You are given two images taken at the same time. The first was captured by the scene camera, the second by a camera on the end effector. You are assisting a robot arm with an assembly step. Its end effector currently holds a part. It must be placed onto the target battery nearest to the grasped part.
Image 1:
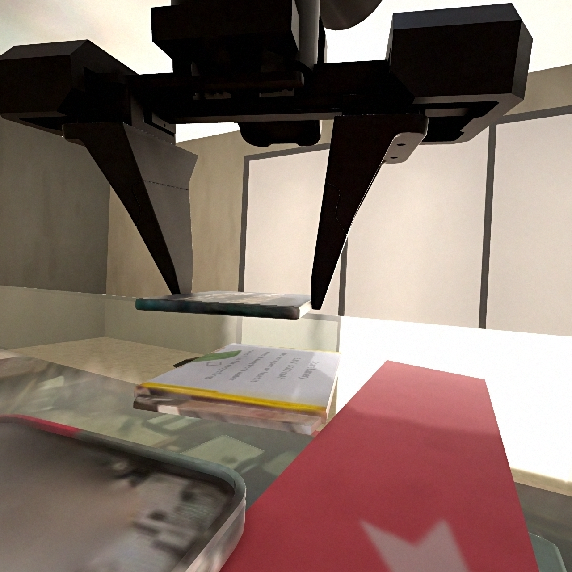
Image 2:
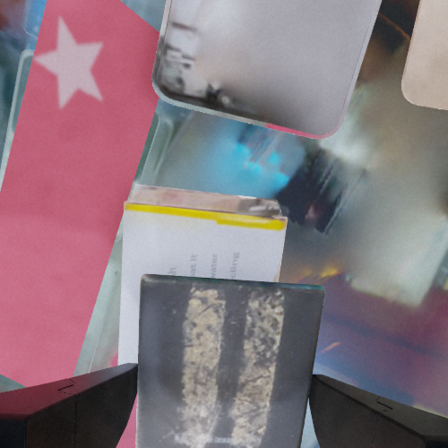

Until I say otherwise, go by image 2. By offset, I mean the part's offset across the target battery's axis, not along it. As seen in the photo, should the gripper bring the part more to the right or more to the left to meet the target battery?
It should bring it more to the left.
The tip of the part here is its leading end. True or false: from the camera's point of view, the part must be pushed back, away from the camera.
False
